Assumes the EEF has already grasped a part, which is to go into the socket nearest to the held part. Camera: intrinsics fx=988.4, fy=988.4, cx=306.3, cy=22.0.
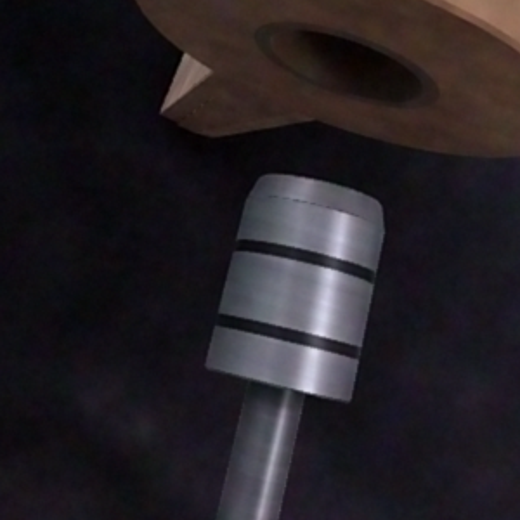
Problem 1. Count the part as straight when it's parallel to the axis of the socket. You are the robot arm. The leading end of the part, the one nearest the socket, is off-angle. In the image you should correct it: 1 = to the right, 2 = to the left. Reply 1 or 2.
1
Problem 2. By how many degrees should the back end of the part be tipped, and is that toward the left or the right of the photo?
6°, toward the left.
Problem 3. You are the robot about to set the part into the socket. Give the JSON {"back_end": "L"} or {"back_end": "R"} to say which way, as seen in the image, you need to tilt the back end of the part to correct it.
{"back_end": "L"}
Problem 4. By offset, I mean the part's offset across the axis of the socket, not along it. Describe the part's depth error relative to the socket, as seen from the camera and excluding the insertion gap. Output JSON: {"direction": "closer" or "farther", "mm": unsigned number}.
{"direction": "farther", "mm": 5}
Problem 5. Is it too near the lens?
No
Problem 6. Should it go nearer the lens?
Yes
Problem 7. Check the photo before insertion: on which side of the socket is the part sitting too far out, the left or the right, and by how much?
The right, 2 mm
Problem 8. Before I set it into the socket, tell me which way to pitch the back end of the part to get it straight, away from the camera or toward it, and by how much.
Toward the camera by 2°
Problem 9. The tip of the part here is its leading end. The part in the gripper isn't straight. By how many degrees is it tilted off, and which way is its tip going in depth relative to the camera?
2°, tip toward the camera
